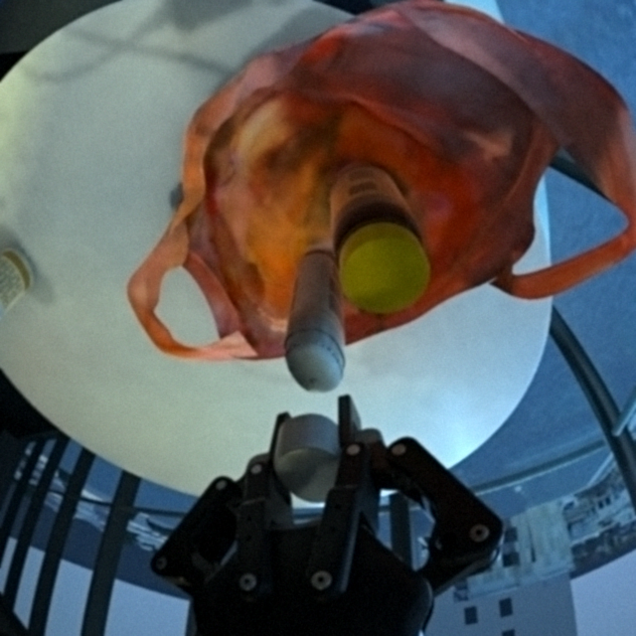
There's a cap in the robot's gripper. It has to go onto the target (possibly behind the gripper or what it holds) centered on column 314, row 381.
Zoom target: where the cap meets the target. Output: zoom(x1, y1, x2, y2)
zoom(210, 310, 420, 520)
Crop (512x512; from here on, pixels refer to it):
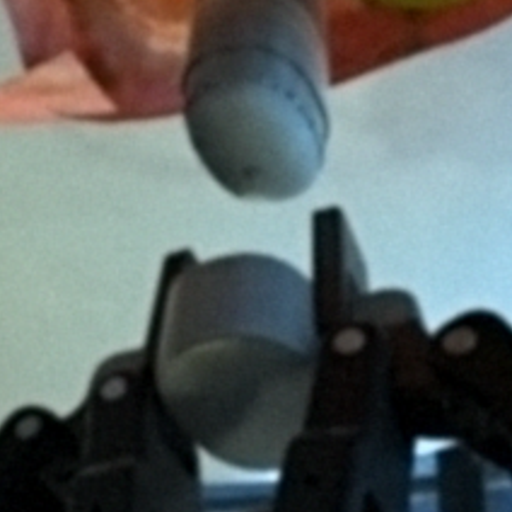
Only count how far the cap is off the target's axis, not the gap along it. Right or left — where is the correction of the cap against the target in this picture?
Left
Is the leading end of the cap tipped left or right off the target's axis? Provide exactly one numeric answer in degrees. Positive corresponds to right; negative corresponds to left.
0
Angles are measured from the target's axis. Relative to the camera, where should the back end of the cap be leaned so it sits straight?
Away from the camera
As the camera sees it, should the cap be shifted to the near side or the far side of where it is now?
the near side
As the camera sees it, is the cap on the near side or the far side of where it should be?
the far side
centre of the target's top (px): (253, 174)
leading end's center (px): (257, 332)
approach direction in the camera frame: [0.03, -0.64, 0.76]
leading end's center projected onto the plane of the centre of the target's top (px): (263, 197)
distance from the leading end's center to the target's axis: 8.7 mm
